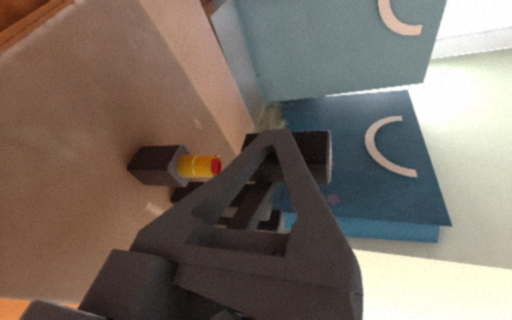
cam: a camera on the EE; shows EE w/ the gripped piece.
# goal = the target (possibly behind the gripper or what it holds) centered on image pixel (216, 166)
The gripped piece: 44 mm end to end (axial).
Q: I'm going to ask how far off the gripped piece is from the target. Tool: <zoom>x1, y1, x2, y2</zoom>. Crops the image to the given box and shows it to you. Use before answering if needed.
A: <zoom>200, 70, 350, 220</zoom>
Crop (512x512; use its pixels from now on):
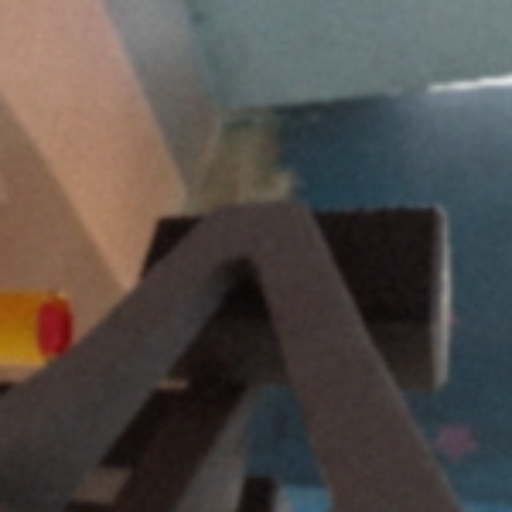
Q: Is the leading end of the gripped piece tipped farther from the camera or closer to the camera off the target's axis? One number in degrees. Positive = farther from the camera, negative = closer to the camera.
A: 0
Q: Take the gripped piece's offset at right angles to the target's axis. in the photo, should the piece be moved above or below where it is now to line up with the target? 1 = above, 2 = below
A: 2
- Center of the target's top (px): (54, 328)
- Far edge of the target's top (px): (73, 327)
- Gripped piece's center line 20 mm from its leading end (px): (284, 299)
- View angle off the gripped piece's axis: 67°
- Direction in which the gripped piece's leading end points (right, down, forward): [-0.93, -0.01, 0.36]
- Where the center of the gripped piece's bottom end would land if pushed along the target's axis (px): (53, 300)
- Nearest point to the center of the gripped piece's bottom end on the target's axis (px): (166, 328)
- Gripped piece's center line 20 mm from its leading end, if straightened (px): (284, 297)
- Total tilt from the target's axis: 1°
